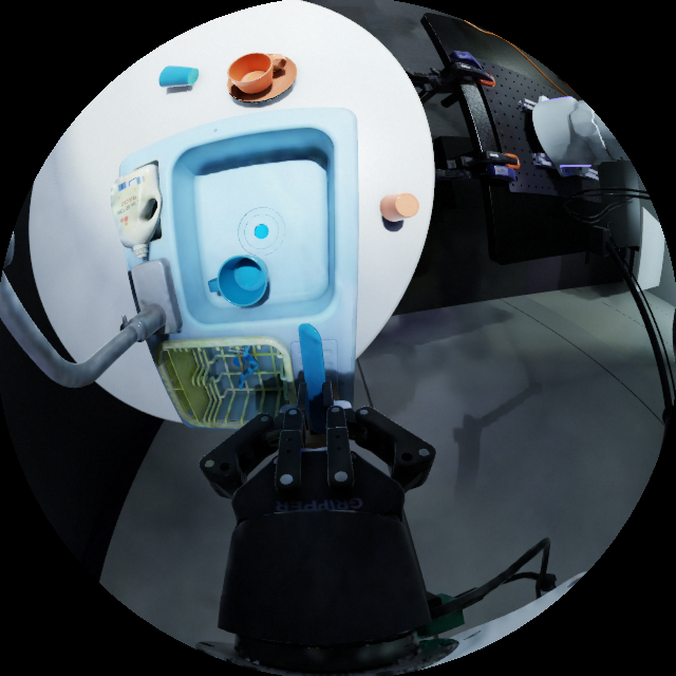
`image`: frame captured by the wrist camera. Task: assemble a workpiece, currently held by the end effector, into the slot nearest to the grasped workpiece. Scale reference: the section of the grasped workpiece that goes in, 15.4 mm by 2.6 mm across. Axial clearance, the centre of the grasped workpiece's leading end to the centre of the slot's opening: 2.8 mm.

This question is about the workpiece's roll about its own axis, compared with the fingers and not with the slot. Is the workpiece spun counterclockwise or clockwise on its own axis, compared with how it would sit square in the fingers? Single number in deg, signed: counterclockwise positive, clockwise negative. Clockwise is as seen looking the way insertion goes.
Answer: -17
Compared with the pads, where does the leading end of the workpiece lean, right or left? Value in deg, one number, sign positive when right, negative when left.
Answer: 1
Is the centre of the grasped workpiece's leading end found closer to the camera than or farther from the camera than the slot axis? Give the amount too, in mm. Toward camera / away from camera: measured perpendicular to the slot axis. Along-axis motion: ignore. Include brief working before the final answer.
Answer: Leading end at (320, 432), slot at (320, 431)
Gap along the axis ≈ 2.8 mm
Pushed straight in, it lands at (320, 434)
Its miss has a component of 3.1 px closer to the camera
Scale that way ≈ 0.79 px/mm
Offset = 3.1 / 0.79 = 3.9 mm
Final answer: closer, 3.9 mm
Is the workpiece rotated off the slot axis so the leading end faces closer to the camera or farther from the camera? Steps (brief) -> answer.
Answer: If it were straight, the workpiece would be seen about 40° from end-on
It's seen about 50° from end-on
Its rear end leans 50 - 40 = 10° farther from the camera, so its leading end points closer to the camera
Final answer: closer
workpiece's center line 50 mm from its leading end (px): (314, 387)
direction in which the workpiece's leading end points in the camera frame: [0.06, 0.95, 0.30]
